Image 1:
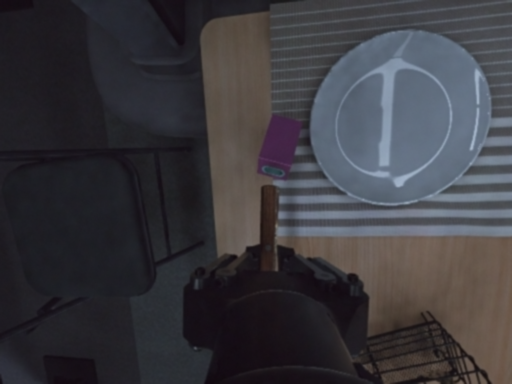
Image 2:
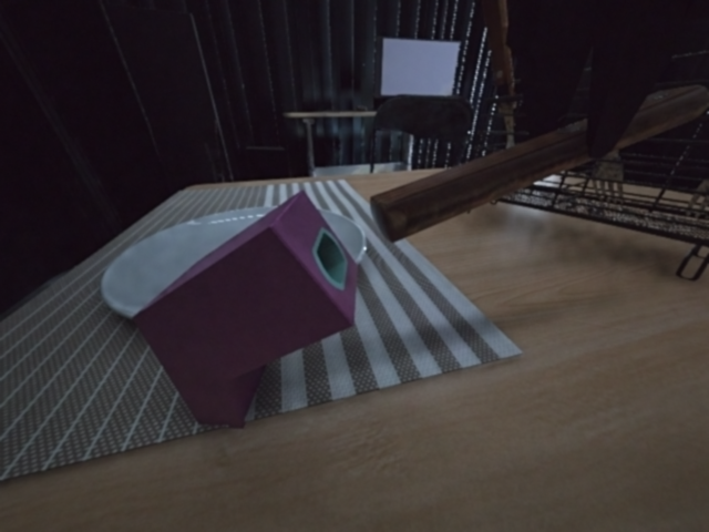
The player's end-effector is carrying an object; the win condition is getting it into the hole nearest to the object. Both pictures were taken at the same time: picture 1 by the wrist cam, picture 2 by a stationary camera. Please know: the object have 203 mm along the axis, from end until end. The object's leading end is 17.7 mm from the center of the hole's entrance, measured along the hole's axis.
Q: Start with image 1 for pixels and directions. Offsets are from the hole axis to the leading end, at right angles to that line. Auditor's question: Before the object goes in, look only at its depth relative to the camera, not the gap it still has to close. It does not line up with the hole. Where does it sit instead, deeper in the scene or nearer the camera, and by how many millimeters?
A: Nearer the camera, 3.0 mm
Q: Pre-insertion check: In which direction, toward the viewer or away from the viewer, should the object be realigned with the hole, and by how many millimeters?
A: Away from the viewer, 3.0 mm
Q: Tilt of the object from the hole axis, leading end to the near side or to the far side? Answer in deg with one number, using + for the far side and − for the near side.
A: -14
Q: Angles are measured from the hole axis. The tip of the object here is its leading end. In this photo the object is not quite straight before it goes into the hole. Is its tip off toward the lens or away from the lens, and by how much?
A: Toward the lens, 14°
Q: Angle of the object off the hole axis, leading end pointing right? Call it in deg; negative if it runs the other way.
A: -13
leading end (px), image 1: x=270, y=185
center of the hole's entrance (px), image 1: x=273, y=171
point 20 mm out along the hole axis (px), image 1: x=268, y=187
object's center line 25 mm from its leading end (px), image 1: x=269, y=209
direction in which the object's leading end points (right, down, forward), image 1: [0.05, -0.99, 0.13]
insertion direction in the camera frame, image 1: [0.27, -0.89, 0.36]
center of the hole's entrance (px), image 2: x=332, y=256
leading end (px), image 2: x=374, y=221
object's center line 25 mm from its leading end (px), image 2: x=451, y=192
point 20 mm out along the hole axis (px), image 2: x=386, y=226
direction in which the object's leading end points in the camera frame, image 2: [-0.94, 0.35, -0.01]
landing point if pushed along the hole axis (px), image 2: x=327, y=248
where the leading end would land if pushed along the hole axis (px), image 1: x=274, y=170
